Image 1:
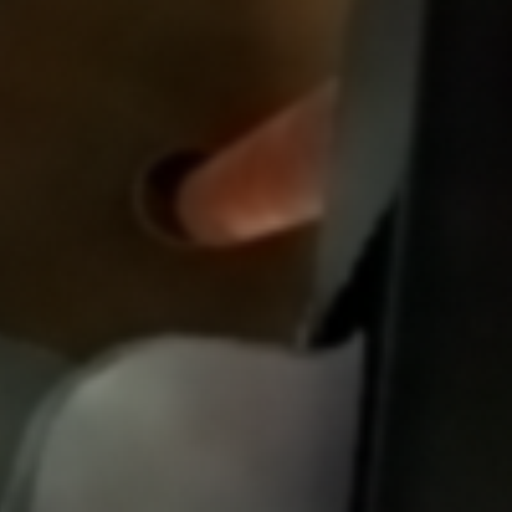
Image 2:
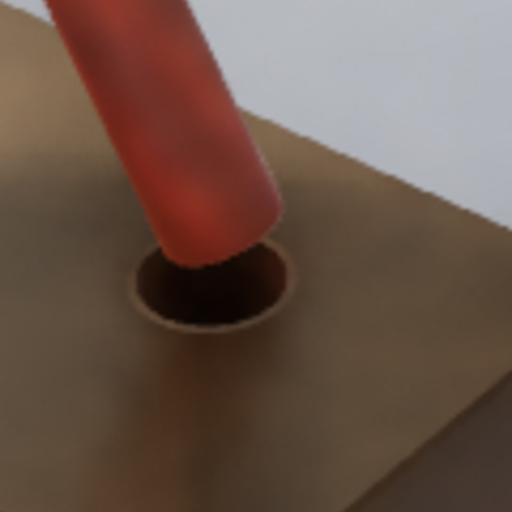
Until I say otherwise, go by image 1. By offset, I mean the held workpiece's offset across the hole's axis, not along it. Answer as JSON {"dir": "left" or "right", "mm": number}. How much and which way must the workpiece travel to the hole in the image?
{"dir": "left", "mm": 2.9}

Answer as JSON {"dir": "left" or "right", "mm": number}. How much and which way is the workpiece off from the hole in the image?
{"dir": "right", "mm": 2.9}

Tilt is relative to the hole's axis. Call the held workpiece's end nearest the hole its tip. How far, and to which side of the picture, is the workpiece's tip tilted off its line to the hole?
5.5° to the left

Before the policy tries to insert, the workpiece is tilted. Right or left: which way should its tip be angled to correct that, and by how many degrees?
Right, 5.5 degrees

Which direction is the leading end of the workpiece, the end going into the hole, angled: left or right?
left

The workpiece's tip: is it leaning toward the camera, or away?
away

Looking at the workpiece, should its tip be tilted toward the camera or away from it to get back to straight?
toward
